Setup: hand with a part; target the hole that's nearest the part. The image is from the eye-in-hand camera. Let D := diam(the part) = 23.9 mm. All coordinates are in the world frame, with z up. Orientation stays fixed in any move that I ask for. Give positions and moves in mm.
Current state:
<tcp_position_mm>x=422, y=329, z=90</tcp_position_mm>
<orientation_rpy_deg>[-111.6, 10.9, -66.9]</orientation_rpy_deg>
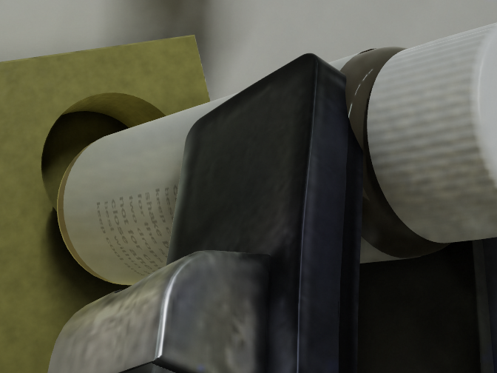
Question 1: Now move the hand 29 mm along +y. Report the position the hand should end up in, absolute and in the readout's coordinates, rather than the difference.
x=422, y=358, z=90
